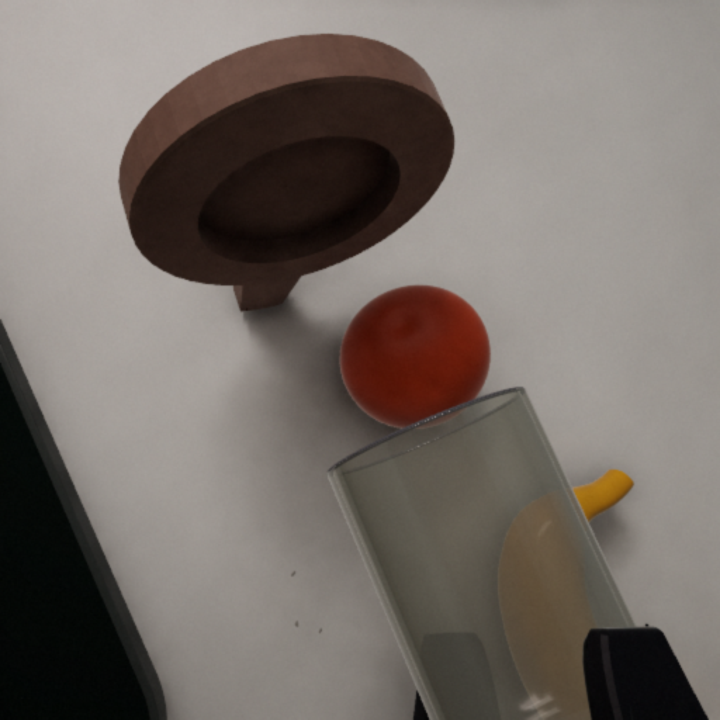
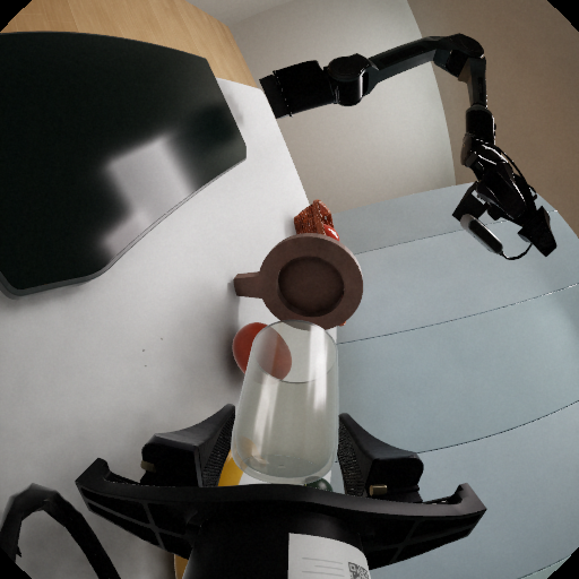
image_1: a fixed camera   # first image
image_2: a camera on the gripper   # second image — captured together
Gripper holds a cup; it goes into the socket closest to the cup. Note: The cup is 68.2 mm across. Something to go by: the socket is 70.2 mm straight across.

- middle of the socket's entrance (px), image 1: (303, 210)
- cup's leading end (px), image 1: (424, 432)
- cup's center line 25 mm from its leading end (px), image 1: (458, 507)
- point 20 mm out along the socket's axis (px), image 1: (321, 262)
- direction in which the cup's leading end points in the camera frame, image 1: [-0.37, -0.88, 0.29]
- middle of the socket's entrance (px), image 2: (309, 288)
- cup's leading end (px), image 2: (294, 354)
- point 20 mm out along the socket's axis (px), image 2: (306, 298)
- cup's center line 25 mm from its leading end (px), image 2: (292, 377)
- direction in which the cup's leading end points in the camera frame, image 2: [0.08, -0.47, 0.88]
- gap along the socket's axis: 83.3 mm
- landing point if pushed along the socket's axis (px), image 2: (308, 301)
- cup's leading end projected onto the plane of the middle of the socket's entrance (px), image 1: (341, 210)

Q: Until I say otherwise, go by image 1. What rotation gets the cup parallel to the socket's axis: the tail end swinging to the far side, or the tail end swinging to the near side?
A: far side

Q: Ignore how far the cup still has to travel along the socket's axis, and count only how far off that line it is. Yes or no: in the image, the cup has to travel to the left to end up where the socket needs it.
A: Yes

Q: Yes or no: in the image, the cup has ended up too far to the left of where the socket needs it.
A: No

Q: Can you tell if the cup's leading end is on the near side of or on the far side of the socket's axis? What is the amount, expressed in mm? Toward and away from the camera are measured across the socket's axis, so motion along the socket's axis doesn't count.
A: 8.8 mm to the far side

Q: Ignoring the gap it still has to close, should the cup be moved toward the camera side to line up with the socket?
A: Yes

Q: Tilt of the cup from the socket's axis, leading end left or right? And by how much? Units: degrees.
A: 3 deg left

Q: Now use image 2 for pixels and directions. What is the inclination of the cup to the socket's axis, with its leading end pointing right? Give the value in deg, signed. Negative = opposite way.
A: -6
